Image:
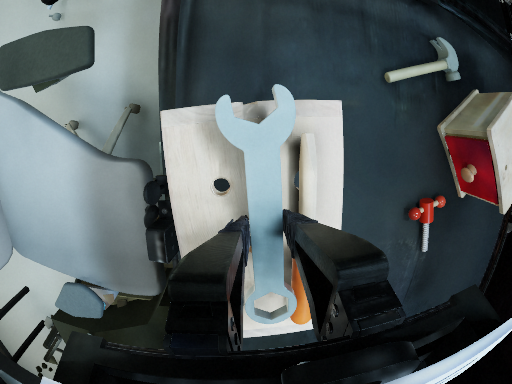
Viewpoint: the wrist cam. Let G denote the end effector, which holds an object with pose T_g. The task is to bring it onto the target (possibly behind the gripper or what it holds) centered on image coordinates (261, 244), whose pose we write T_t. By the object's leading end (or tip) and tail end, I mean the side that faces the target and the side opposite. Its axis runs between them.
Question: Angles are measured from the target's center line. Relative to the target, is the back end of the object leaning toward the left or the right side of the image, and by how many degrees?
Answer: Toward the left side, 2 degrees
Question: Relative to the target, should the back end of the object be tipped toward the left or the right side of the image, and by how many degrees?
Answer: Toward the right side, 2 degrees
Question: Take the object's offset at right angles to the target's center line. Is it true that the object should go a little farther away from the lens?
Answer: Yes
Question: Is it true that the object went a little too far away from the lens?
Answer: No
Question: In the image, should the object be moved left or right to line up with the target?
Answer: Left
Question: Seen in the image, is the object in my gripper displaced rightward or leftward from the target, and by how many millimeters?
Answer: Rightward, 7 mm
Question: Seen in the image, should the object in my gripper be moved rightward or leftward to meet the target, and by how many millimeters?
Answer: Leftward, 7 mm
